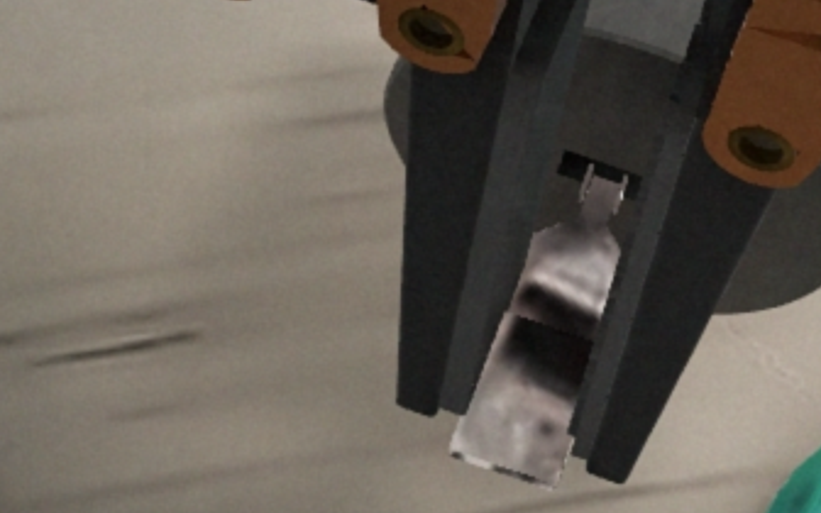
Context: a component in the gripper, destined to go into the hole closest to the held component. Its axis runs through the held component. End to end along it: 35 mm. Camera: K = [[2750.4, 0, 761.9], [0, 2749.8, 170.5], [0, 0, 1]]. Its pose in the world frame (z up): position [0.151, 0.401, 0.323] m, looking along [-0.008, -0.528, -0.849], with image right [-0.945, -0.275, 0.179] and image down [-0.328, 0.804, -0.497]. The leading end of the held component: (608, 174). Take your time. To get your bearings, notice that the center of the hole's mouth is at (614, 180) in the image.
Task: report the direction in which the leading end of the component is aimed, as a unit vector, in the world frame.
[0.00, -0.97, 0.24]

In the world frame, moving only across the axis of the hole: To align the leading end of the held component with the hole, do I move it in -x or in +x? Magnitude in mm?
-x, 1 mm

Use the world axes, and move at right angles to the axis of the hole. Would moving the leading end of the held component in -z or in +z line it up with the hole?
-z

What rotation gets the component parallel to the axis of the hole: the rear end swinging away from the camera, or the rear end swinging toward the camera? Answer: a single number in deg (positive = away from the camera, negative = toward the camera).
-14

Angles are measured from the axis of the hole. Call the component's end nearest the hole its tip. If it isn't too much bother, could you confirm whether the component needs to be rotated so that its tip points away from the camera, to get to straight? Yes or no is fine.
Yes

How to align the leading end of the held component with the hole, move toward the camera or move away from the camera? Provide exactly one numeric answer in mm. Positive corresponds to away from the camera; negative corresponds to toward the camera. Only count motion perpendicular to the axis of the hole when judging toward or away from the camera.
4

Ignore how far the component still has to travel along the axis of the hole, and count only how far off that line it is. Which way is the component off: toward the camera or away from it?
Toward the camera, 4 mm.

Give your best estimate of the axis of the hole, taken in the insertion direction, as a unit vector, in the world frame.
[0.00, -1.00, 0.00]
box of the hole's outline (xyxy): [555, 148, 673, 211]
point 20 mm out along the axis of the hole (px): (558, 328)
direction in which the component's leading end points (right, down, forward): [0.30, -0.90, 0.31]
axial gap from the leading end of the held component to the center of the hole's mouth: 2 mm
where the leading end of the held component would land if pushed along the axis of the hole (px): (613, 160)
